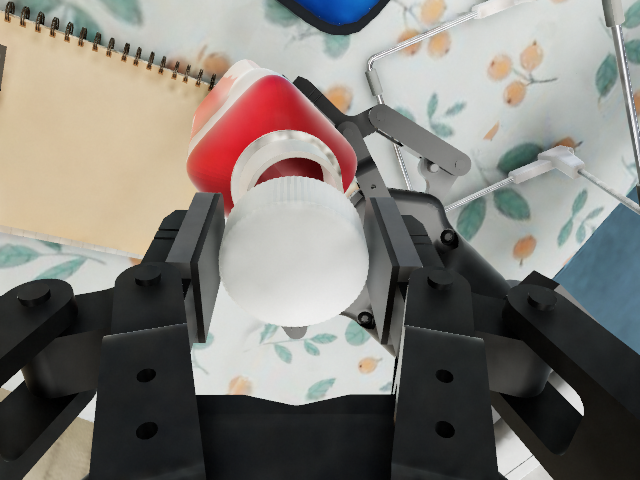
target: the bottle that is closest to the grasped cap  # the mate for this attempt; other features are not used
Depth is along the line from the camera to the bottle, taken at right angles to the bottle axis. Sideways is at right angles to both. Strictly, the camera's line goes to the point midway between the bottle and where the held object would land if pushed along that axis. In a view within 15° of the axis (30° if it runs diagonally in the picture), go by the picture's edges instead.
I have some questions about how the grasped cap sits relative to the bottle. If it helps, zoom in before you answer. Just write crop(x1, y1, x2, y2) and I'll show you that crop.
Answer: crop(180, 110, 400, 330)
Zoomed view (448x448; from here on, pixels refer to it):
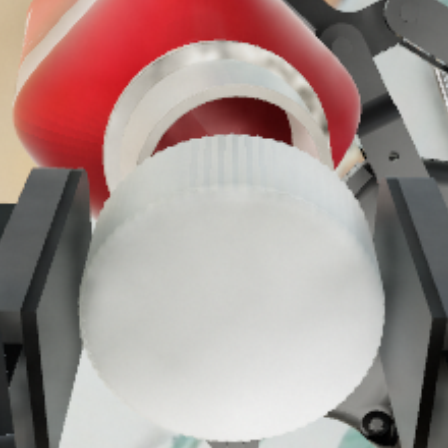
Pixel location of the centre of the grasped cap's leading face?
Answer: [233, 263]
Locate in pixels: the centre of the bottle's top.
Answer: [236, 185]
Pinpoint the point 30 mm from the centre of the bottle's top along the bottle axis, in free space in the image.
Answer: [276, 255]
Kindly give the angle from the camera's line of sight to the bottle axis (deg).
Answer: 21.1
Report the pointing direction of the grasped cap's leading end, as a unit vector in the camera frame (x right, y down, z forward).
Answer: [-0.04, -0.51, 0.86]
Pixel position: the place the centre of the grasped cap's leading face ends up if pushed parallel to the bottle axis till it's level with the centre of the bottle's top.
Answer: [211, 217]
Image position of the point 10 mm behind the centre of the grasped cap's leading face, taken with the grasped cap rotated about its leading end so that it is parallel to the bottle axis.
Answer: [246, 291]
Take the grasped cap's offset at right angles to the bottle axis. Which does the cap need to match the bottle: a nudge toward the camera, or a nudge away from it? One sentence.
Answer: It needs a nudge toward the camera.
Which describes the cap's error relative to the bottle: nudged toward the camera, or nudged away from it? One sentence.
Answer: It's nudged away from the camera.
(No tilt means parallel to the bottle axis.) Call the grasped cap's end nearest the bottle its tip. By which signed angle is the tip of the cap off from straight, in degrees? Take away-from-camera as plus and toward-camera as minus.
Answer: -2.2°
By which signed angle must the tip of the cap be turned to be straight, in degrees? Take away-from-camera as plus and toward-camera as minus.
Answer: +2.2°
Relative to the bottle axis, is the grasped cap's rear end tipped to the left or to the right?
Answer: left
